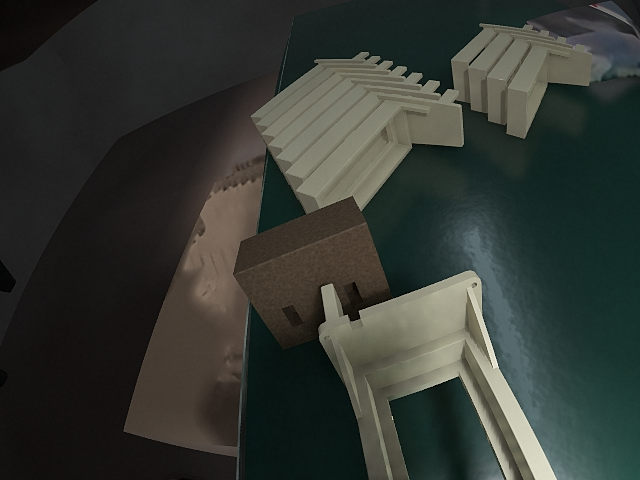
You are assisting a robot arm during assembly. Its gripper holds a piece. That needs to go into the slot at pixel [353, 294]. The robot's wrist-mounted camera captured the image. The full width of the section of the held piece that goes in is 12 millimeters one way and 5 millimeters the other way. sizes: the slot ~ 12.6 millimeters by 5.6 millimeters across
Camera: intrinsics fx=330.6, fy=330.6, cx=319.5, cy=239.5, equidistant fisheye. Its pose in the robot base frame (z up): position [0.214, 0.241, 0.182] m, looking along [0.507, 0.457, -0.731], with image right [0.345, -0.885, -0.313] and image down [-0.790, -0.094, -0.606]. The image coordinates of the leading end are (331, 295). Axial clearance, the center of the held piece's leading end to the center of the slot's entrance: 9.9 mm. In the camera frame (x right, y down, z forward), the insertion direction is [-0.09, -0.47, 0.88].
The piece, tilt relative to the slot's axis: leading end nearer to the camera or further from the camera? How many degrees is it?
Nearer, 2 degrees
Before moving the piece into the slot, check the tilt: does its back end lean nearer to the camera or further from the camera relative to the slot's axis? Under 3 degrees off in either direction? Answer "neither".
neither
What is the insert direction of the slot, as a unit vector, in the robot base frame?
[0.78, 0.53, -0.33]
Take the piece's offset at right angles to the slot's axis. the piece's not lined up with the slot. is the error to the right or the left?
to the left
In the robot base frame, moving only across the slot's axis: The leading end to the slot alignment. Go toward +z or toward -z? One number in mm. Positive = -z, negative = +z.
10.8
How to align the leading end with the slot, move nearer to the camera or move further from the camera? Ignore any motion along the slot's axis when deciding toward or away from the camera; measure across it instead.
Further
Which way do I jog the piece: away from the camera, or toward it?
away
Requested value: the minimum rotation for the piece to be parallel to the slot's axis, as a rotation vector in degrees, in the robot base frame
[-1, 2, 1]
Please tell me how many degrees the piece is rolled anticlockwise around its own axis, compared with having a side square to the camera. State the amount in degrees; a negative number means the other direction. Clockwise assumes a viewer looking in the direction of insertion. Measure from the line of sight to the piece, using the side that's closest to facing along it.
10
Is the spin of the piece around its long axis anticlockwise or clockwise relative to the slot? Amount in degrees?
Clockwise, 2 degrees
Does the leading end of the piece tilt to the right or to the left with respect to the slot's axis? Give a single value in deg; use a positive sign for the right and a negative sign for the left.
1
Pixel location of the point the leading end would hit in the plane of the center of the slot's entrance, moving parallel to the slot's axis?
(328, 281)
